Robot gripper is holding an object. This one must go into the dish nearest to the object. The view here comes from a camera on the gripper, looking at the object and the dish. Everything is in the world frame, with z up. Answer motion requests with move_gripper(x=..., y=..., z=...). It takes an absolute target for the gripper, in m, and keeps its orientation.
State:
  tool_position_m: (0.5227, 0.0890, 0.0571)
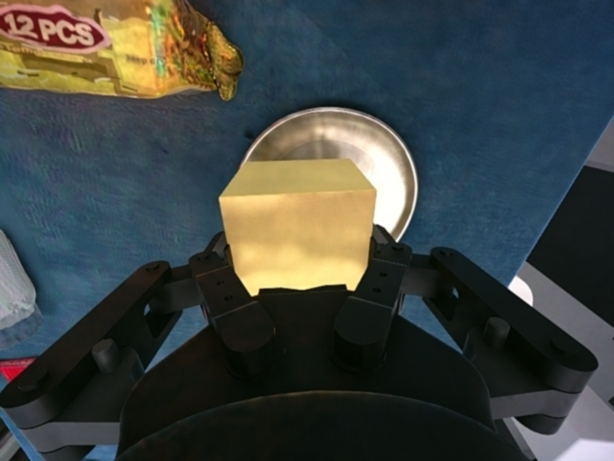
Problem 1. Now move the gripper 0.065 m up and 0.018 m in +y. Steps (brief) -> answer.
Now at (0.5227, 0.0890, 0.0571)
Move by (0.0000, 0.0180, 0.0650)
x: 0.5227 + 0.0000 = 0.5227
y: 0.0890 + 0.0180 = 0.1070
z: 0.0571 + 0.0650 = 0.1221
Answer: move_gripper(x=0.5227, y=0.1070, z=0.1221)
